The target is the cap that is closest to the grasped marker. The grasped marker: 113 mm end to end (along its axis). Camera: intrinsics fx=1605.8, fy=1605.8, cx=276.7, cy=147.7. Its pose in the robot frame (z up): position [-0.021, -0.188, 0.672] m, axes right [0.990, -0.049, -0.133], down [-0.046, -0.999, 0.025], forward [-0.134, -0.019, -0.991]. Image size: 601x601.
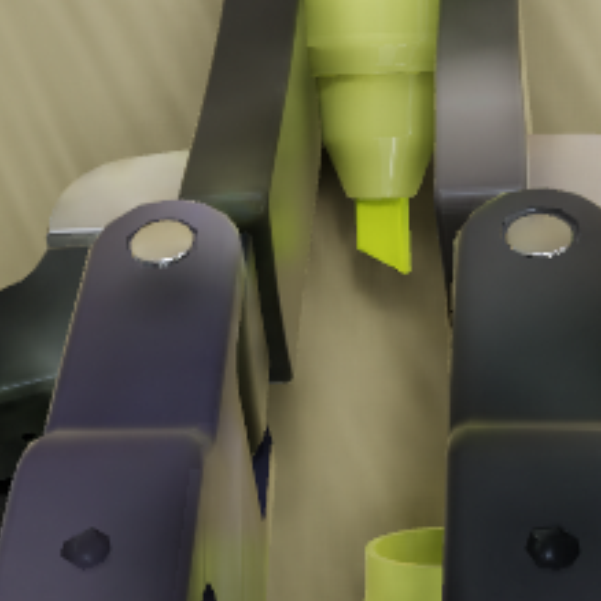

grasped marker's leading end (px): (393, 272)
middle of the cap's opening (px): (440, 546)
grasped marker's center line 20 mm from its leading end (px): (387, 70)
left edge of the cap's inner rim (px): (373, 548)
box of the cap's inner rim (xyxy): [373, 529, 507, 564]
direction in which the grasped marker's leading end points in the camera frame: [0.03, 1.00, 0.02]
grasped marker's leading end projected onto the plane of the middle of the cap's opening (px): (406, 541)
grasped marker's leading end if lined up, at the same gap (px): (427, 273)
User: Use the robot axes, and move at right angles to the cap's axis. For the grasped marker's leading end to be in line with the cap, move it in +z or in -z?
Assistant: +z
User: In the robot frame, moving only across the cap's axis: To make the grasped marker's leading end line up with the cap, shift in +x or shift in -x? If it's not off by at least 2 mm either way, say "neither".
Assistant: +x
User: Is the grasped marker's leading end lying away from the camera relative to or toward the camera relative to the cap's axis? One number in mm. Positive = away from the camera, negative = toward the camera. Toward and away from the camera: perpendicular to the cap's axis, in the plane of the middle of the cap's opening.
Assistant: 2
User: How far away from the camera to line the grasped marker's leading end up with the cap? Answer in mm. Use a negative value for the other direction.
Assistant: -2
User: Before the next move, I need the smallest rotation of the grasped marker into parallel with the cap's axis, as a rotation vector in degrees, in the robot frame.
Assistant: [0, 0, 1]
